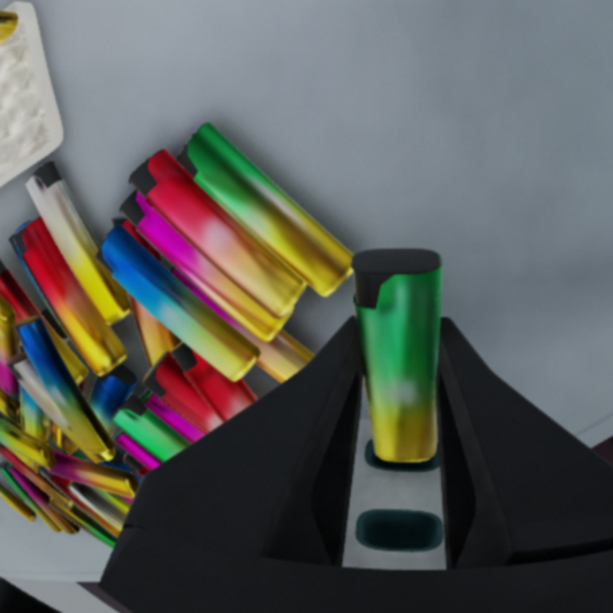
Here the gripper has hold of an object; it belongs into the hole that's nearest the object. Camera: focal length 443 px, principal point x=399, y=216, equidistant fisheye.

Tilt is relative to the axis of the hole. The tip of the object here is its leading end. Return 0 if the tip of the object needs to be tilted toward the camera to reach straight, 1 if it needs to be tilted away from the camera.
0

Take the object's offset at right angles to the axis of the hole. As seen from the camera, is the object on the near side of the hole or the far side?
near

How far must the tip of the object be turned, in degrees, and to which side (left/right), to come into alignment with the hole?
5.1 degrees, left

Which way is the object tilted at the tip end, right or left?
Right

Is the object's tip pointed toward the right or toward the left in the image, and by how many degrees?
Toward the right, 5.1°
